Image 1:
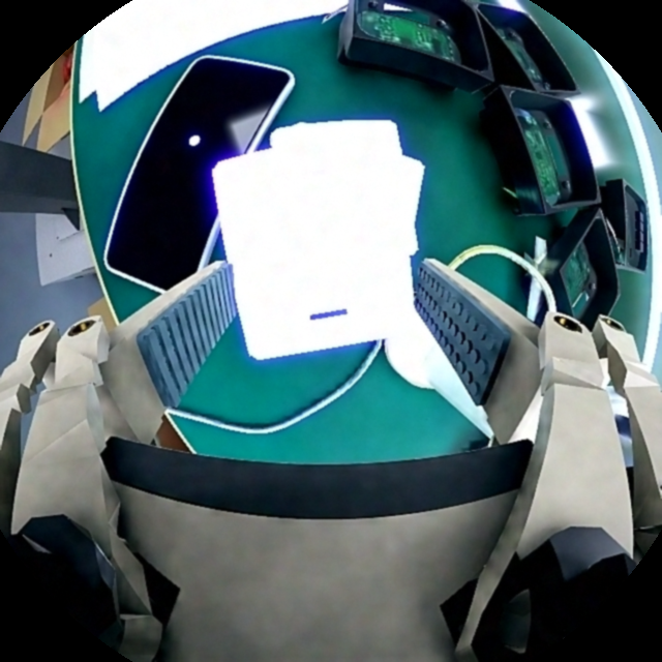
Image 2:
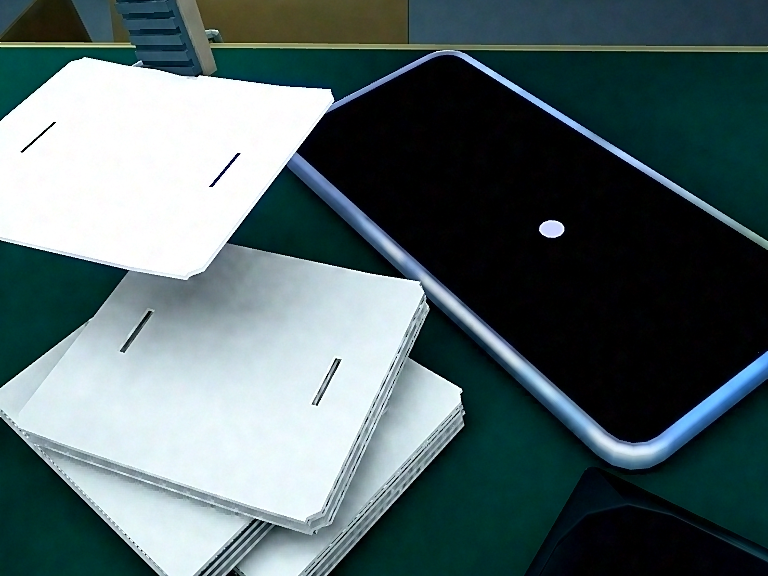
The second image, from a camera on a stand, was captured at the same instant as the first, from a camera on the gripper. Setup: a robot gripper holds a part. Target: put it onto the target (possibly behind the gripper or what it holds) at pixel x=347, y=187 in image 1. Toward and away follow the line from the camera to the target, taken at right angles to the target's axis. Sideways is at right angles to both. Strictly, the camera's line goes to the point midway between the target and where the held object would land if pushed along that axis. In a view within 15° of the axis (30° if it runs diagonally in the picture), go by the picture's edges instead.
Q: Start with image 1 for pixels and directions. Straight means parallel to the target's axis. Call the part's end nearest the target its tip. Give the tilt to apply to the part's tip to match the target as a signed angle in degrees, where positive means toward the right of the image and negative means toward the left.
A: -3°

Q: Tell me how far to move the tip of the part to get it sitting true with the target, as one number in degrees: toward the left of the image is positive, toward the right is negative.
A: 3°

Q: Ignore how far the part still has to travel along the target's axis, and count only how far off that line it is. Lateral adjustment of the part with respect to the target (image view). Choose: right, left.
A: Right

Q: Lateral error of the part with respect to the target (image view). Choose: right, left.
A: Left

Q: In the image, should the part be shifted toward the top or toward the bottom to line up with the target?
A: Toward the top

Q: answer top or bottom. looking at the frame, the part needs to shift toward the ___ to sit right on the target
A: top
